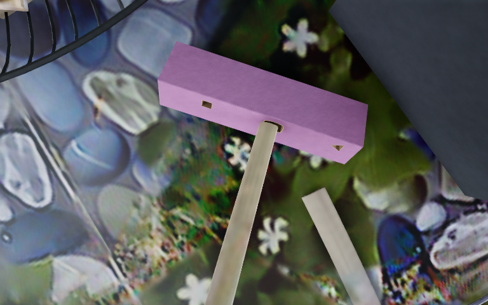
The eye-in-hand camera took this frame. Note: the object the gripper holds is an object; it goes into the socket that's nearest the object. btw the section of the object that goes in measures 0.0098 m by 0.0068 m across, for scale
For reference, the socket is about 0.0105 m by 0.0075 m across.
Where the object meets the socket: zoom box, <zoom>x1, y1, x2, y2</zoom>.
<zoom>230, 110, 340, 220</zoom>
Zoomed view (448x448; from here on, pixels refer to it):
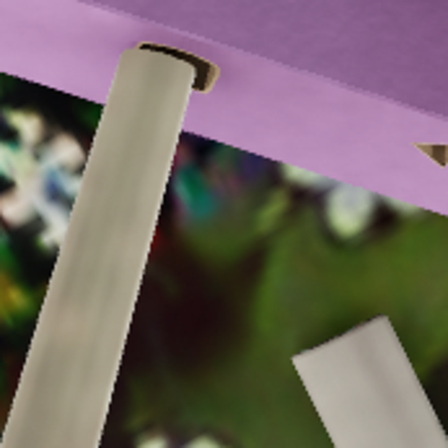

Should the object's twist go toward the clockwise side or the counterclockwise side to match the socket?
clockwise

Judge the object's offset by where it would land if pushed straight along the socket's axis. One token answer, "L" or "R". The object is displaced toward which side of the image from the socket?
L

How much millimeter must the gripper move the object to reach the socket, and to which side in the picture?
2 mm to the right

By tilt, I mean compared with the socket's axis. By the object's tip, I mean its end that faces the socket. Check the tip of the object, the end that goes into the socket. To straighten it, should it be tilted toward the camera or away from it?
Toward the camera

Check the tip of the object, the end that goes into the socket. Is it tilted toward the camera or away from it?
Away from it

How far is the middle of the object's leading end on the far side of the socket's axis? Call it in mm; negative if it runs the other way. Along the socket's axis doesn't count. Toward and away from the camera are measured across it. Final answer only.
-2

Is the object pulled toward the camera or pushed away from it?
pulled

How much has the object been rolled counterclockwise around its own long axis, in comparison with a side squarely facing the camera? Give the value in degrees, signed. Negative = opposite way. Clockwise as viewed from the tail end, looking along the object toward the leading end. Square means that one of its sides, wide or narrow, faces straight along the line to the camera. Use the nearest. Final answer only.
+1
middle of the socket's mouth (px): (174,66)
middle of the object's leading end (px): (157,66)
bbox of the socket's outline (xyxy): [131, 44, 216, 90]
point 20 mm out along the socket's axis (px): (139,199)
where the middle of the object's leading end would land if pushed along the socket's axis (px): (160,53)
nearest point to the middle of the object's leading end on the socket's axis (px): (171,79)
